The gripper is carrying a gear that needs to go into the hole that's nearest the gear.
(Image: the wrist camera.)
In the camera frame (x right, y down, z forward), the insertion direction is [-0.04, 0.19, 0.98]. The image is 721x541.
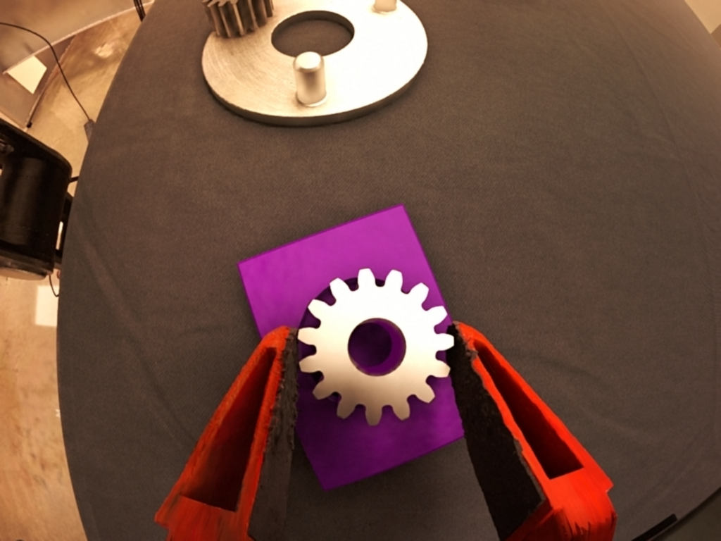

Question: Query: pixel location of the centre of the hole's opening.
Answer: (363, 343)
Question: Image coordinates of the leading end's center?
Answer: (369, 344)
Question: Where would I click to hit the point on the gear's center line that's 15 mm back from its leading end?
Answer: (373, 345)
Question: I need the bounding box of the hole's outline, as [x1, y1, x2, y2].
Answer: [296, 277, 427, 408]
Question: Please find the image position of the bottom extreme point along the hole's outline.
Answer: (363, 408)
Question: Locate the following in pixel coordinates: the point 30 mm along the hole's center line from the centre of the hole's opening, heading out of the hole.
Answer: (369, 345)
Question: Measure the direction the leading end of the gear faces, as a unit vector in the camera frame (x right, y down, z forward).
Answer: [-0.05, 0.20, 0.98]
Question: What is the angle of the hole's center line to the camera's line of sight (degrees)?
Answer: 3 degrees
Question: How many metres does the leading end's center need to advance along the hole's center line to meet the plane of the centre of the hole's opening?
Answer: Hard to tell when looking along the axis: probably 0.0000 to 0.0050 m. A look from the side would settle it.
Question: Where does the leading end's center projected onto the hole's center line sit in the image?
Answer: (363, 343)
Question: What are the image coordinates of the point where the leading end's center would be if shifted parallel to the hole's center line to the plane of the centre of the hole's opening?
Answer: (369, 344)
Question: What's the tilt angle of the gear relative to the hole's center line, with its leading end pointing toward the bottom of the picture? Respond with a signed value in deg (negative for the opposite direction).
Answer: 0
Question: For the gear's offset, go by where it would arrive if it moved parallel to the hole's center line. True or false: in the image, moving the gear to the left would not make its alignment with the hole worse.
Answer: True
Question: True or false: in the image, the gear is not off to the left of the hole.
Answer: True
